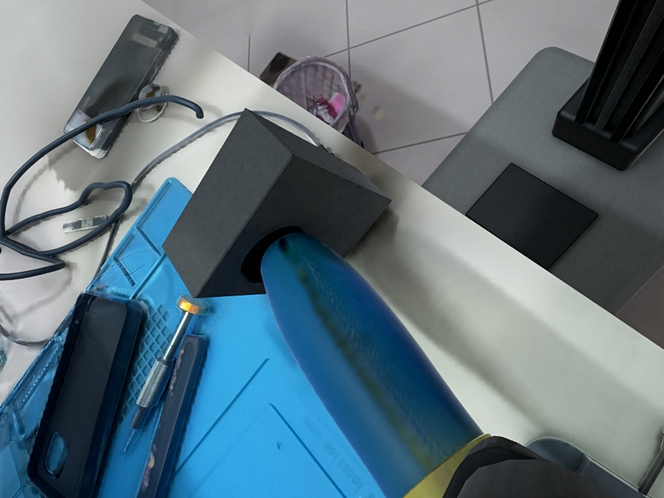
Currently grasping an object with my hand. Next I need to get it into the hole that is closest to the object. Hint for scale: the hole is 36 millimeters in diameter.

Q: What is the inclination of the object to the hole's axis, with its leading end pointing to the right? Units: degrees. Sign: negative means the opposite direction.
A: 3
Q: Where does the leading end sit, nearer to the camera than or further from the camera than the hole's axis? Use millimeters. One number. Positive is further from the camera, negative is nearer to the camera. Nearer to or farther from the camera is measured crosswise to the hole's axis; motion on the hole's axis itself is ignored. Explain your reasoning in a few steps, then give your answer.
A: Leading end at x=288, y=255, hole at x=275, y=255
Gap along the axis ≈ 3.4 mm
Pushed straight in, it lands at x=284, y=250
Its miss has a component of 2.0 px further from the camera
Scale that way ≈ 1.07 px/mm
Offset = 2.0 / 1.07 = 1.9 mm
=> 1.9
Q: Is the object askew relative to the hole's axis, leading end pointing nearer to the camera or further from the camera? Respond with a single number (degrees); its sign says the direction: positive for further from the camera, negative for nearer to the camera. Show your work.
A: If it were straight, the object would be seen about 61° from end-on
It's seen about 48° from end-on
Its rear end leans 61 - 48 = 13° nearer to the camera, so its leading end points further from the camera
=> 13
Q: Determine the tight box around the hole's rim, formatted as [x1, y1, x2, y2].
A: [240, 225, 307, 283]
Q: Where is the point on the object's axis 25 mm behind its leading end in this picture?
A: x=313, y=291
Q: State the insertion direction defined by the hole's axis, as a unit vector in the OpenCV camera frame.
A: [-0.61, -0.67, 0.43]
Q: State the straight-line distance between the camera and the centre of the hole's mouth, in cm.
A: 17.2 cm
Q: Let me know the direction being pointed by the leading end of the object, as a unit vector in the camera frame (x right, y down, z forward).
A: [-0.50, -0.60, 0.62]
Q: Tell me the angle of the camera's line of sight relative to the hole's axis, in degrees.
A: 60
